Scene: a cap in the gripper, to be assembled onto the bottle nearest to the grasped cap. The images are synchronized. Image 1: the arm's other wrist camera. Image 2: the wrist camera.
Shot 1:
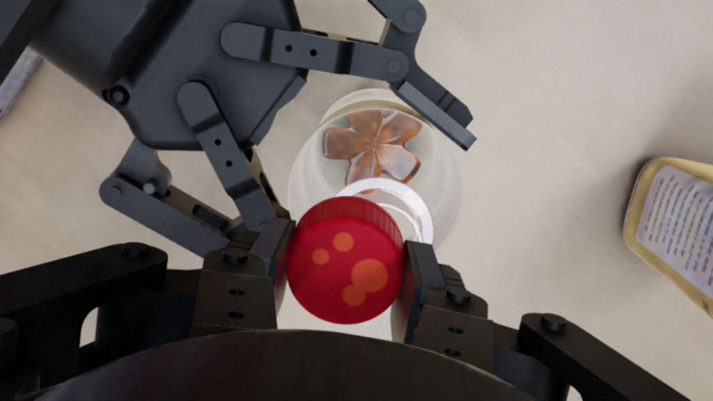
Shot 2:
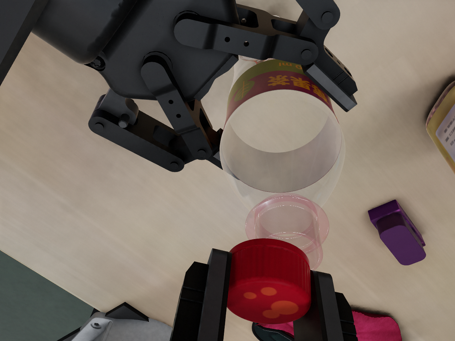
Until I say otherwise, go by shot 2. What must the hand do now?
Swing the cap's back end 6.8 degrees closer to the camera, pivoting on its leading end. Move the cap 7.6 mm right and 2.0 mm farther from the camera. Then guide it straight on.
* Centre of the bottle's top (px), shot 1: (377, 247)
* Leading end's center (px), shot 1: (347, 248)
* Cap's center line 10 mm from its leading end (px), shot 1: (345, 264)
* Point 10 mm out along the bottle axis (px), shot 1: (377, 257)
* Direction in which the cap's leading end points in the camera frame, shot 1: [0.05, -0.32, 0.95]
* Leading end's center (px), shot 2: (267, 263)
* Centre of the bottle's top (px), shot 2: (288, 256)
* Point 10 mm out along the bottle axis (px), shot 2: (289, 278)
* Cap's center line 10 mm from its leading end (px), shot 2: (266, 289)
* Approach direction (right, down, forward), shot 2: [0.09, -0.58, 0.81]
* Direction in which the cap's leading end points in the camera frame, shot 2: [0.11, -0.67, 0.73]
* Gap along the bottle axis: 5.3 mm
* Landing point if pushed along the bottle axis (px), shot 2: (267, 252)
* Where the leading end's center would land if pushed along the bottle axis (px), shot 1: (348, 243)
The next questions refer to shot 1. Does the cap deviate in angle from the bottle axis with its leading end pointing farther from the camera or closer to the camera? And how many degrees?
7.1 degrees closer
